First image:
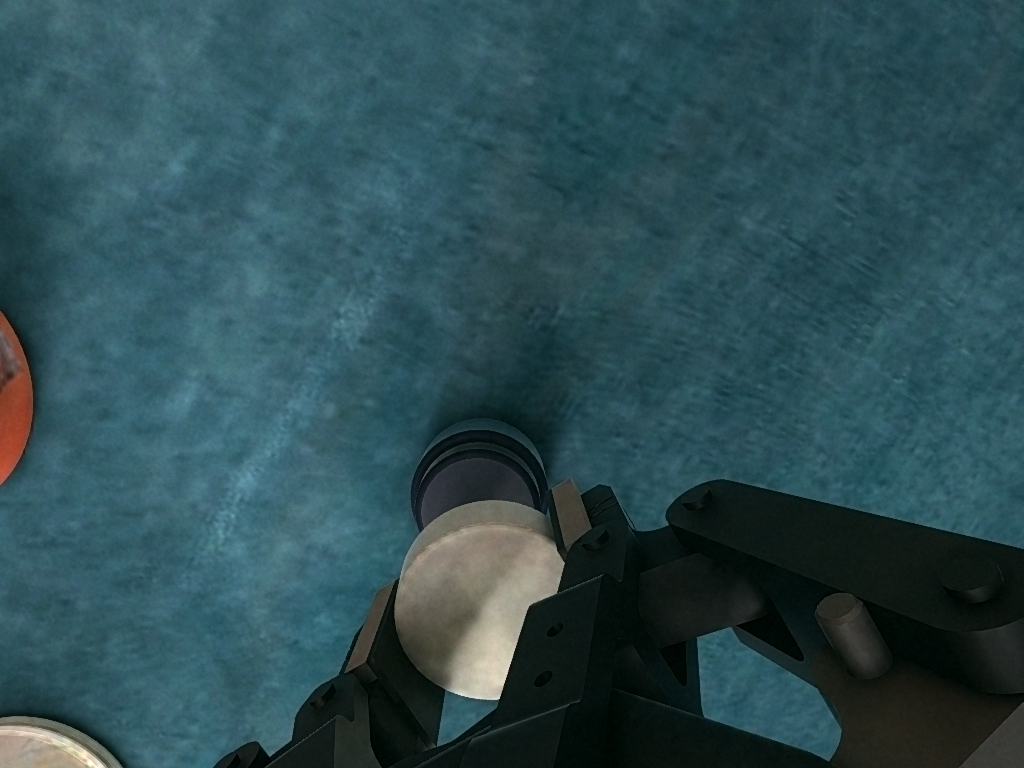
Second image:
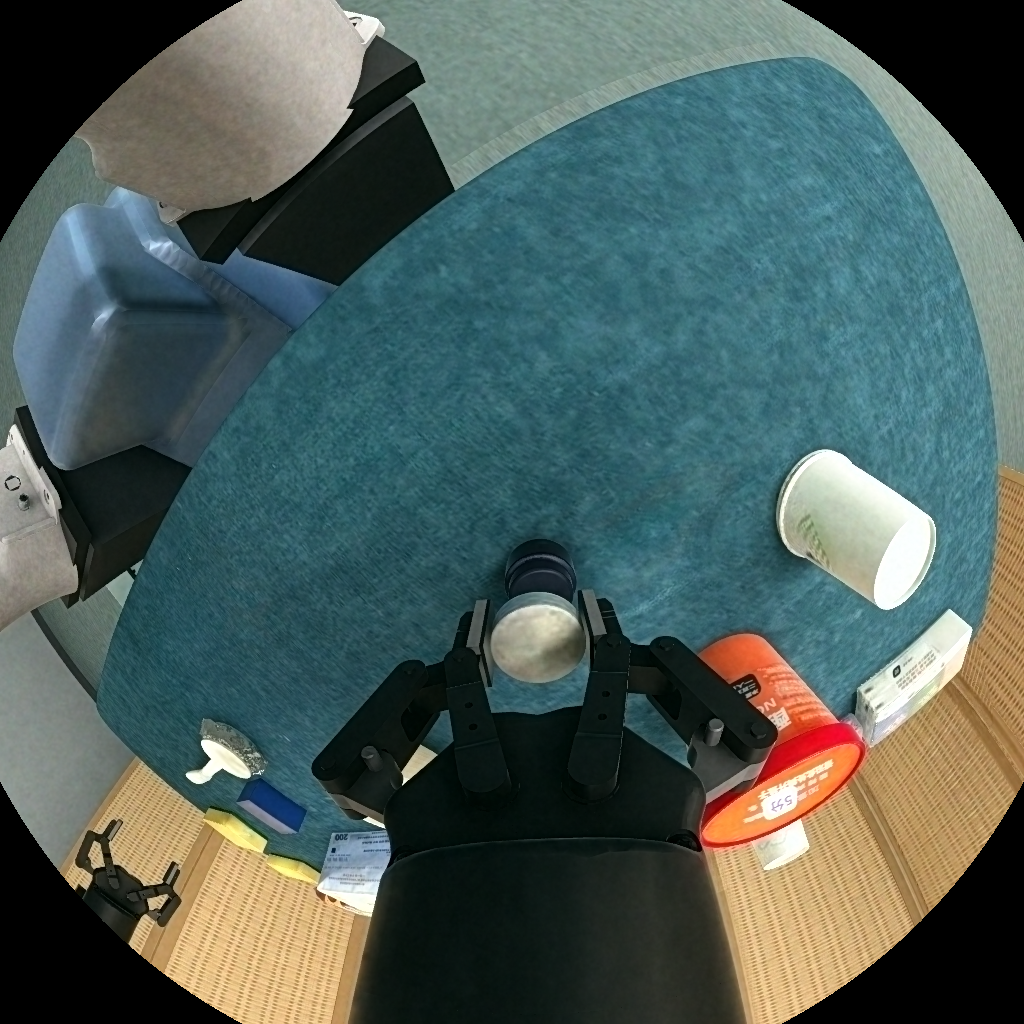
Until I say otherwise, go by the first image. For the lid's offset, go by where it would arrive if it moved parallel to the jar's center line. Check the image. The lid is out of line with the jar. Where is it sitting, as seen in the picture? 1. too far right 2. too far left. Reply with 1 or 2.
1
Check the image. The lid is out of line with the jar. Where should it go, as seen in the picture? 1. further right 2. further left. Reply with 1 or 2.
2
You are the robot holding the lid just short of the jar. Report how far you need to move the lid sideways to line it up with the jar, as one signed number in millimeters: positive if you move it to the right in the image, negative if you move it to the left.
-5 mm
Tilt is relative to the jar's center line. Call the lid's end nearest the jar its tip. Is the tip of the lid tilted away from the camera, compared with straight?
No
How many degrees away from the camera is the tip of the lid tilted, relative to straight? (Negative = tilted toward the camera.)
-5°
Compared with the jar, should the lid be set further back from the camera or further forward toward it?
Further forward
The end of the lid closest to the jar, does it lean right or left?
It leans left.
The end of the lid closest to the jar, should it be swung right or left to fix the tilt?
It should be swung right.
